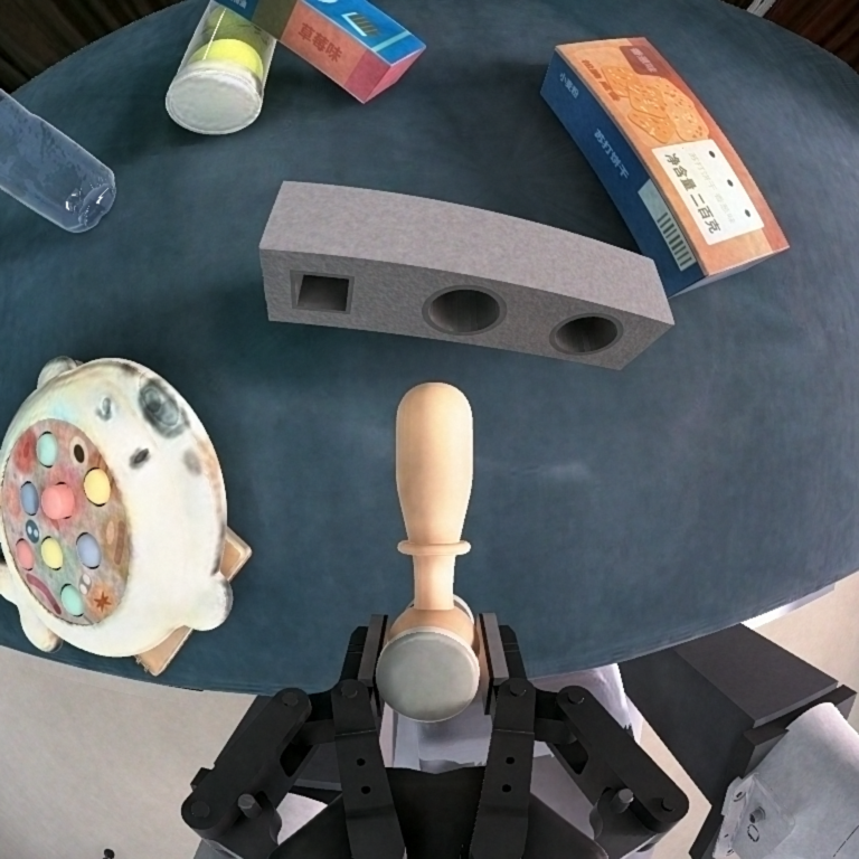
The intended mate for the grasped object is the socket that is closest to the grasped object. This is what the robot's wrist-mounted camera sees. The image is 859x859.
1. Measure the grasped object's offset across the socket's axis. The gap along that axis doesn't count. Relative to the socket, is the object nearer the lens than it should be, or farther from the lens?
Farther
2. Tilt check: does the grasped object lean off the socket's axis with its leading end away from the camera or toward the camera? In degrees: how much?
Toward, 12°
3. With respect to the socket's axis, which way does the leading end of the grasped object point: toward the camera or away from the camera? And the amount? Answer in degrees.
Toward, 12°
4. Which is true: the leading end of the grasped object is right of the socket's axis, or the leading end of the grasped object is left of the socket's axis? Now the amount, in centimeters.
Left, 1.27 cm
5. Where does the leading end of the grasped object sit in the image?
(434,384)
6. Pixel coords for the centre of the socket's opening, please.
(464,312)
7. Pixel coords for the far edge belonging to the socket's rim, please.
(463,332)
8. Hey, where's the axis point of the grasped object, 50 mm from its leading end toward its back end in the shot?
(434,510)
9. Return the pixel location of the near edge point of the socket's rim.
(465,289)
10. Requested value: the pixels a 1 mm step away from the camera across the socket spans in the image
1.4
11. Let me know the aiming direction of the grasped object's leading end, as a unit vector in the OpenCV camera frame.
[0.00, -0.98, 0.17]
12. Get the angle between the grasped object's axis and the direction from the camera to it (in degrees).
74°
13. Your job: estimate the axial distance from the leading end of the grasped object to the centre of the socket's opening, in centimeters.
3.18 cm
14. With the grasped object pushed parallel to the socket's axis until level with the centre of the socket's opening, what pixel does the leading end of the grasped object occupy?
(435,320)
